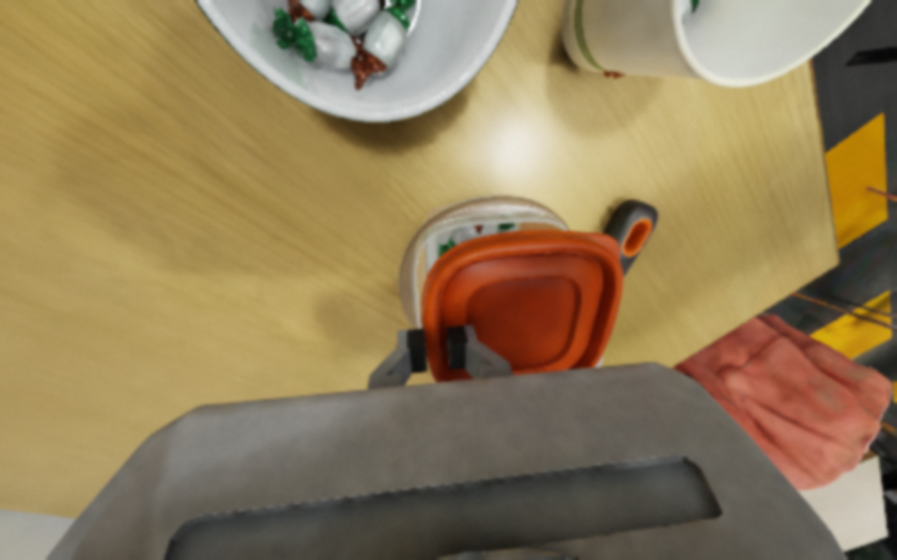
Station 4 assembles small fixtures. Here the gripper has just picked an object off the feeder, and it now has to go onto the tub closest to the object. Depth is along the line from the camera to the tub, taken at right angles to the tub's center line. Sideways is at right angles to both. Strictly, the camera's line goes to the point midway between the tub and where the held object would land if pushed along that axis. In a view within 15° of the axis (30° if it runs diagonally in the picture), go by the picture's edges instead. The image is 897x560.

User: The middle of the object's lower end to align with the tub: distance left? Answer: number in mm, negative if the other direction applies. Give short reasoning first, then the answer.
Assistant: Leading end at (520,317), tub at (493,295)
Gap along the axis ≈ 25.6 mm
Pushed straight on, it lands at (506,294)
Its miss has a component of 11.9 px right
Scale that way ≈ 1.49 px/mm
Offset = 11.9 / 1.49 = 8.0 mm
=> 8.0
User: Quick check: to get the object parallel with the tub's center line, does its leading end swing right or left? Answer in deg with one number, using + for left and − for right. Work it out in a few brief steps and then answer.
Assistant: Leading end at (520,317)
10 mm back along its center line: (525,328)
If it were straight, that would be at (526,328)
The difference has a component of 0.1 px left
At about 1.76 px/mm, that's 0.1 / 1.76 = 0.1 mm
Its tail end leans asin(0.1 / 10) = 1° that way, so its leading end points right
=> 1
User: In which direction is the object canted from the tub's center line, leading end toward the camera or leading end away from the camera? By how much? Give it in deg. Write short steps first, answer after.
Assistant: Leading end at (520,317)
10 mm back along its center line: (525,328)
If it were straight, that would be at (526,328)
The difference has a component of 0.8 px toward the camera
At about 1.22 px/mm, that's 0.8 / 1.22 = 0.7 mm
Its tail end leans asin(0.7 / 10) = 4° that way, so its leading end points away from the camera
=> Away, 4°
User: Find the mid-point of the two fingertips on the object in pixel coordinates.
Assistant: (435,335)
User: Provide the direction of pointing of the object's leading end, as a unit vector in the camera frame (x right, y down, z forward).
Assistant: [-0.11, -0.48, 0.87]
